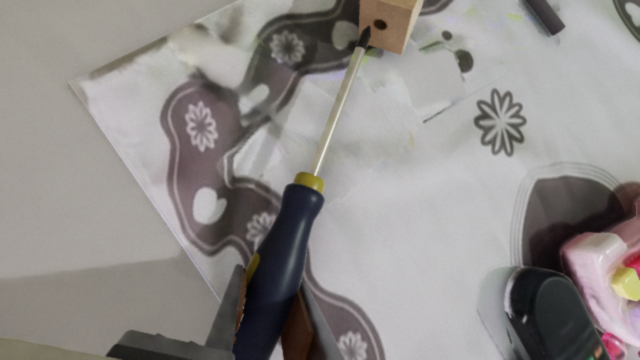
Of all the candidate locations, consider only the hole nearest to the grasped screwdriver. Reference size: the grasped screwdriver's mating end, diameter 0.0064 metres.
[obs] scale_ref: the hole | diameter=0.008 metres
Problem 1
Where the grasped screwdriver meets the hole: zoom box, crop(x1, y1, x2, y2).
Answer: crop(330, 0, 430, 100)
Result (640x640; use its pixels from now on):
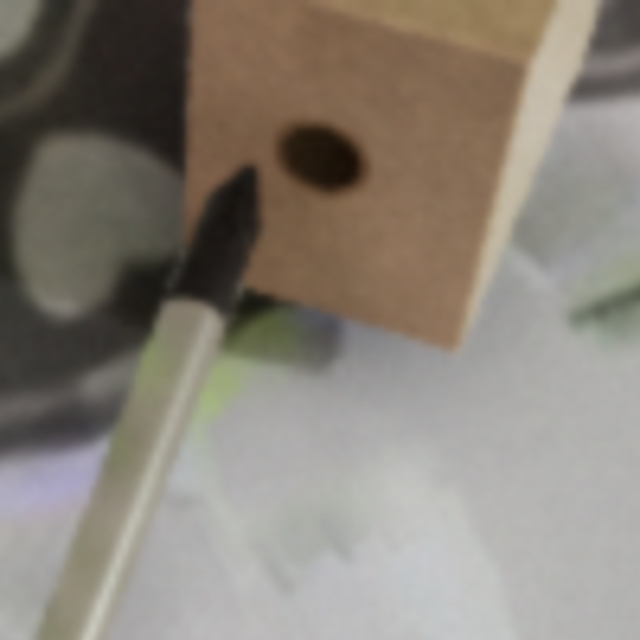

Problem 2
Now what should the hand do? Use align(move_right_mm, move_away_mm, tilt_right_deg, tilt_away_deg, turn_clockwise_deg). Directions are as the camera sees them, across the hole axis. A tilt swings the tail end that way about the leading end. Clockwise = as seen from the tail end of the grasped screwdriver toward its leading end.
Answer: align(5.8, 2.6, -3, 1, 0)

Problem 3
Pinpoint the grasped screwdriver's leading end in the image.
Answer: (250, 169)

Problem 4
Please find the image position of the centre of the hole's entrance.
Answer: (321, 158)

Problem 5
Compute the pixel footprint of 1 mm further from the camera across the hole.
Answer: 7.2

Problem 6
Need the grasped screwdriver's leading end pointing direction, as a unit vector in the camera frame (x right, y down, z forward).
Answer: [0.35, -0.92, 0.19]

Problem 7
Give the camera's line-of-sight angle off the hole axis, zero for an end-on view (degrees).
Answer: 52°

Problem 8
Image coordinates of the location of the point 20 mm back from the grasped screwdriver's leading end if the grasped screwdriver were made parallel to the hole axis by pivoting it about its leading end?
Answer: (170, 346)

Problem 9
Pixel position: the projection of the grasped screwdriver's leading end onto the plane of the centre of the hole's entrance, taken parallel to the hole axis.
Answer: (274, 115)
